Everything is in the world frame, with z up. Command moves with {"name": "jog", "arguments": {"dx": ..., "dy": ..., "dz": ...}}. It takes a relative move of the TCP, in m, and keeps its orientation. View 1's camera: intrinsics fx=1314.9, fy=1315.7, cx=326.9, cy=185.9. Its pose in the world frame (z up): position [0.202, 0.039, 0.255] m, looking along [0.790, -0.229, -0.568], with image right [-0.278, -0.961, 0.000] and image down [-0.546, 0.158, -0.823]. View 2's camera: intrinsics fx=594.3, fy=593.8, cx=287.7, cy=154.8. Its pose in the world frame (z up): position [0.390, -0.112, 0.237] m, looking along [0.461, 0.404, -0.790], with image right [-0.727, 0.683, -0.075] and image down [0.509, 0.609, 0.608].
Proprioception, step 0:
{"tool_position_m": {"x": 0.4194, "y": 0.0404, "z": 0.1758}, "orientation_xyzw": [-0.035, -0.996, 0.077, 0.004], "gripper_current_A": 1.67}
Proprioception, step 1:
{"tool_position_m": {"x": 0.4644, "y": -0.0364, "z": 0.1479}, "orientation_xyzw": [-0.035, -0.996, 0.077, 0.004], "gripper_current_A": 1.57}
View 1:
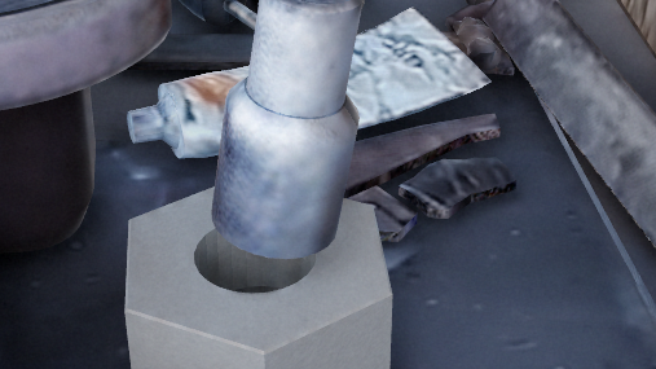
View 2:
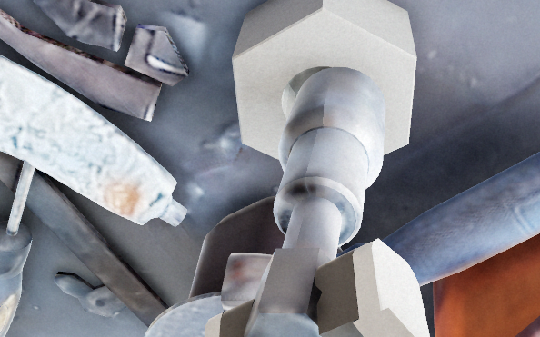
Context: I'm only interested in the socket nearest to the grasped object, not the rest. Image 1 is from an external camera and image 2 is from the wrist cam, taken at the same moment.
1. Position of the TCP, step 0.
{"x": 0.4194, "y": 0.0404, "z": 0.1758}
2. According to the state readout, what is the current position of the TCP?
{"x": 0.4644, "y": -0.0364, "z": 0.1479}
